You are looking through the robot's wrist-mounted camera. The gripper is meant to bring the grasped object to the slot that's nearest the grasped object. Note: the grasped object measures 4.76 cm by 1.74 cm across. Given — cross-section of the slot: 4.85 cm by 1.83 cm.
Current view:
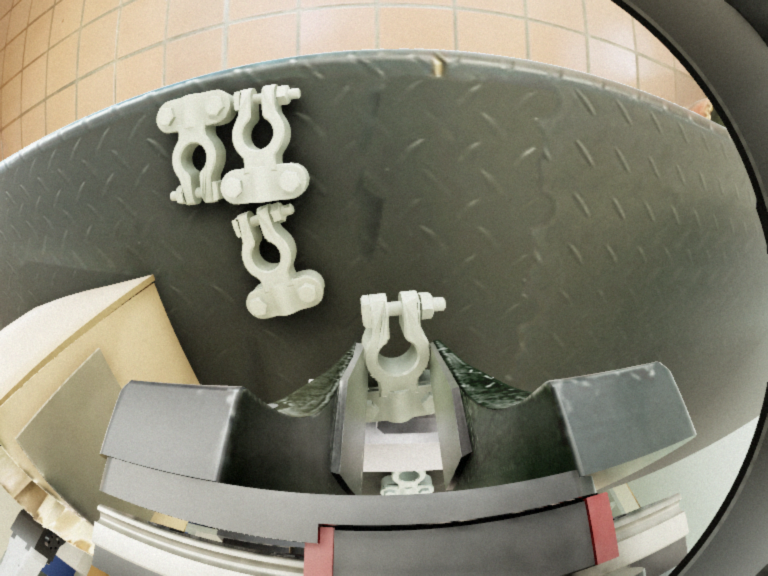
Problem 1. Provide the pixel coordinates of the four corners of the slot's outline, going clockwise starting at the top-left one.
(376, 402), (468, 399), (474, 429), (376, 433)
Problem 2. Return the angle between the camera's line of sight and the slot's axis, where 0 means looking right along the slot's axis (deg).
31°
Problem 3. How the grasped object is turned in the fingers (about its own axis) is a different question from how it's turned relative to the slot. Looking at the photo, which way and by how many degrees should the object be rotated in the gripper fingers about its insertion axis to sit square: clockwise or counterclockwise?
clockwise, 7°
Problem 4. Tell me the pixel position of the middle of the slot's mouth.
(424, 417)
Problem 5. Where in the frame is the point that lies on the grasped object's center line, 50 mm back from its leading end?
(394, 320)
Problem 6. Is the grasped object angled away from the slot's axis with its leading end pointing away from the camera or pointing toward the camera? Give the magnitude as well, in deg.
Toward, 17°
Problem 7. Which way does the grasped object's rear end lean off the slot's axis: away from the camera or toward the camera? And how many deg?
Away, 17°
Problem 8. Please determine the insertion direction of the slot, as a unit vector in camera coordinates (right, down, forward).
[-0.02, 0.79, 0.62]
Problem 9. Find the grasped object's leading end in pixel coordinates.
(398, 412)
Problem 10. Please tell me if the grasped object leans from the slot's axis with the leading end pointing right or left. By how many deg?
Right, 8°
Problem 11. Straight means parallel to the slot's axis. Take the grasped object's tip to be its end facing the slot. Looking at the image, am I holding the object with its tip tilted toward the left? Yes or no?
No
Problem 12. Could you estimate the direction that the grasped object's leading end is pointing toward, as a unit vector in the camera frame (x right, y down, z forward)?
[0.05, 0.94, 0.34]
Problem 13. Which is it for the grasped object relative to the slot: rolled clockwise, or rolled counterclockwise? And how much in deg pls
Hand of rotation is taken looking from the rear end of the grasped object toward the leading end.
Counterclockwise, 6°
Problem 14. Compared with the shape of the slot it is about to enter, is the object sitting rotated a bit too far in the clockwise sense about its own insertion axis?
No
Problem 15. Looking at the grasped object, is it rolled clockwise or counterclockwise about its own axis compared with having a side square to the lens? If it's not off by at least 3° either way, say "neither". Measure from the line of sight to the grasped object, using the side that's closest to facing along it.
Counterclockwise
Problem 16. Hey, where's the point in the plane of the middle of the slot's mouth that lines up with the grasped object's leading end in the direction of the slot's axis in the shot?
(397, 416)
